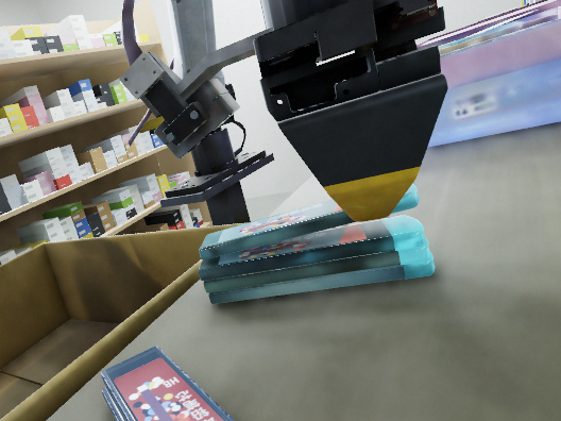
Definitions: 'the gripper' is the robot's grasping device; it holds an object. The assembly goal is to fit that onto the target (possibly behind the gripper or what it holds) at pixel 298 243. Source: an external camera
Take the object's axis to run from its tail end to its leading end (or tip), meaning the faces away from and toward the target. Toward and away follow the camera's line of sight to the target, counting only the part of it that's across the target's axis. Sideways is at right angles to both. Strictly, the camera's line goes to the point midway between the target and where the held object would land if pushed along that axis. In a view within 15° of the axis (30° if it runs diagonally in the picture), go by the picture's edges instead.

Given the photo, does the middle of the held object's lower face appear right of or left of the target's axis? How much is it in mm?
2.4 mm right

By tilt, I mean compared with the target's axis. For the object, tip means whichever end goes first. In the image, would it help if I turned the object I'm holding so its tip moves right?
No

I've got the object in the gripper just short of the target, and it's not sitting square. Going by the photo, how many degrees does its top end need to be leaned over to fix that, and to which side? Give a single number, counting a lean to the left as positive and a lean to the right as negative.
-5°

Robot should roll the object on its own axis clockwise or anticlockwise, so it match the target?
anticlockwise

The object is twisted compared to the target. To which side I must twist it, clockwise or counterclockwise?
Counterclockwise

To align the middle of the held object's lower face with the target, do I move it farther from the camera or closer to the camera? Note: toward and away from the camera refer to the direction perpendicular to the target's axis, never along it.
Closer

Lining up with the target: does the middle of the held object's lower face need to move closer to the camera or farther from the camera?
Closer

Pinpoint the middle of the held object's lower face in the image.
[299, 228]

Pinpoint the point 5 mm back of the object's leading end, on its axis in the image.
[296, 220]

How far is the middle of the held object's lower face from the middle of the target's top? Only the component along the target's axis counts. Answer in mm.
5.7 mm

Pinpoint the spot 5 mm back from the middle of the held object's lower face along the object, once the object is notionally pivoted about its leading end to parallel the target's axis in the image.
[297, 220]

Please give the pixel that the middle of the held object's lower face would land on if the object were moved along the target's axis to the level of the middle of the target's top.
[301, 237]
